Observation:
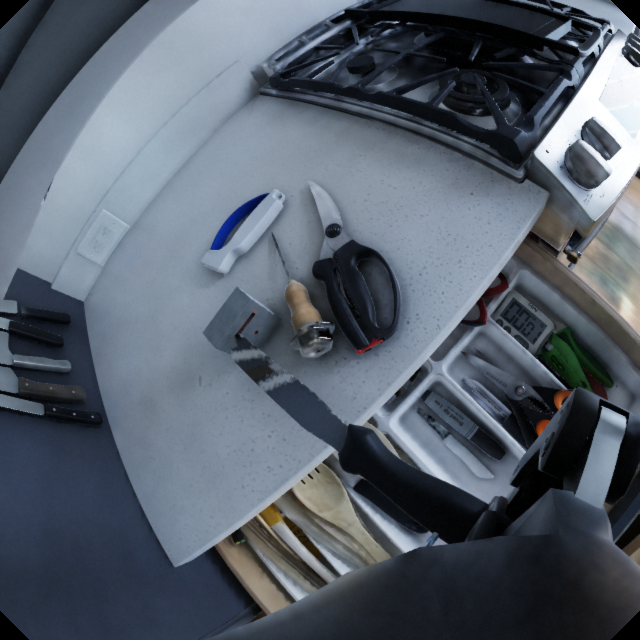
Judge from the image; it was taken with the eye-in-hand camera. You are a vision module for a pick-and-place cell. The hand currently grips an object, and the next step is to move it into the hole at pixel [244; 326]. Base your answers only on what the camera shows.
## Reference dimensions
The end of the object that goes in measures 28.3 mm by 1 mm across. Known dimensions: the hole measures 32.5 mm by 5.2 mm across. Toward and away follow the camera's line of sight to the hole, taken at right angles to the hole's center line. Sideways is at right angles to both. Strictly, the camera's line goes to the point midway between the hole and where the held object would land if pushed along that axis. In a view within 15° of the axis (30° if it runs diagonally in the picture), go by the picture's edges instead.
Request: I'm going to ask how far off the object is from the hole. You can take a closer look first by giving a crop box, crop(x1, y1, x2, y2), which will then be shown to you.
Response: crop(160, 270, 340, 450)
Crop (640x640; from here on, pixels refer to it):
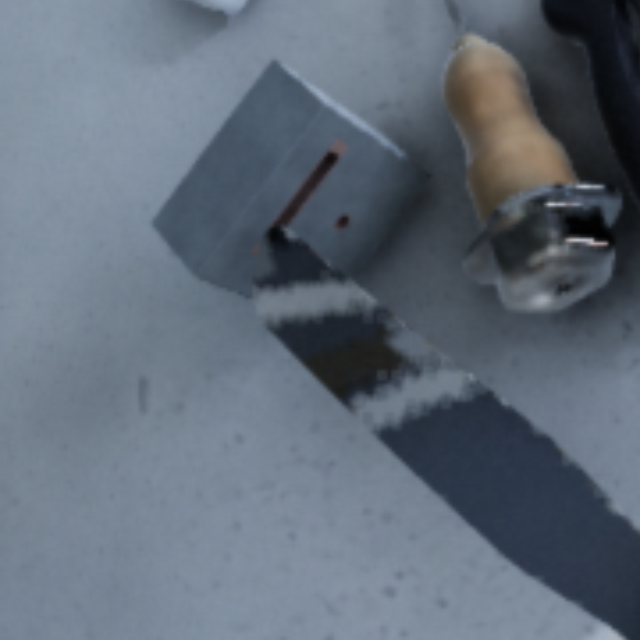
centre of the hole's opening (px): (299, 199)
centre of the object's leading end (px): (256, 260)
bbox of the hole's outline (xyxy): [259, 149, 340, 248]
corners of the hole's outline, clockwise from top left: (330, 149), (340, 156), (270, 248), (259, 243)
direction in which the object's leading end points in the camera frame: [-0.67, -0.36, 0.65]
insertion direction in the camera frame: [-0.70, -0.53, 0.48]
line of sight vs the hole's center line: 51°
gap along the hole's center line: 7.6 mm
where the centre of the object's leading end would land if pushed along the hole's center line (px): (241, 244)
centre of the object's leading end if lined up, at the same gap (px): (314, 214)

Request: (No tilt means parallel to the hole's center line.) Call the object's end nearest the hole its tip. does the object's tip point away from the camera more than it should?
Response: yes

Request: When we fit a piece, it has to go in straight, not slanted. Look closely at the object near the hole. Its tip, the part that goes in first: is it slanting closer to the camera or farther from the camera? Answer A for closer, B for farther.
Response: B

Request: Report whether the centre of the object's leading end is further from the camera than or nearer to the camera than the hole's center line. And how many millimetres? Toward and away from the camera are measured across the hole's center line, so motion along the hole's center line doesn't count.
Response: nearer, 3.8 mm

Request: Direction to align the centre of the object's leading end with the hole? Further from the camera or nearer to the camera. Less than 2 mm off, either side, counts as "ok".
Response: further

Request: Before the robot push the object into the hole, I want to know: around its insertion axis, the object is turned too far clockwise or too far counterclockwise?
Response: Too far counterclockwise

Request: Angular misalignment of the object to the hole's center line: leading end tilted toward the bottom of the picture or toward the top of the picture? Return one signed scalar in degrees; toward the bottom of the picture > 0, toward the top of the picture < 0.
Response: 3

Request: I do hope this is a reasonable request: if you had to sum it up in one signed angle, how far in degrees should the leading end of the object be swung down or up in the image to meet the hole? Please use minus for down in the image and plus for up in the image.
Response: +3°
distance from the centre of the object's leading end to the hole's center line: 20.3 mm
